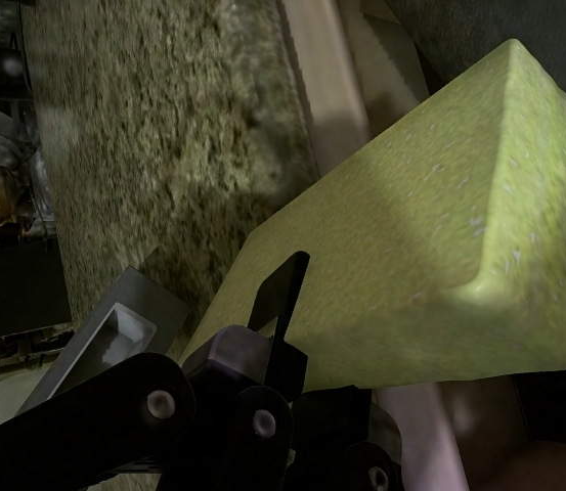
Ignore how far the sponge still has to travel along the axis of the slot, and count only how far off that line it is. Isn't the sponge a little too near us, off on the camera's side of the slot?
No
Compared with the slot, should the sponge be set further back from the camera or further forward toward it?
Further forward
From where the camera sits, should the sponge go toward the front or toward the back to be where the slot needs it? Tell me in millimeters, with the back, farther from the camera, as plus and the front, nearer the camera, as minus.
-31.9 mm
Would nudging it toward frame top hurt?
Yes
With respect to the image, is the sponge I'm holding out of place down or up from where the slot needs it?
up
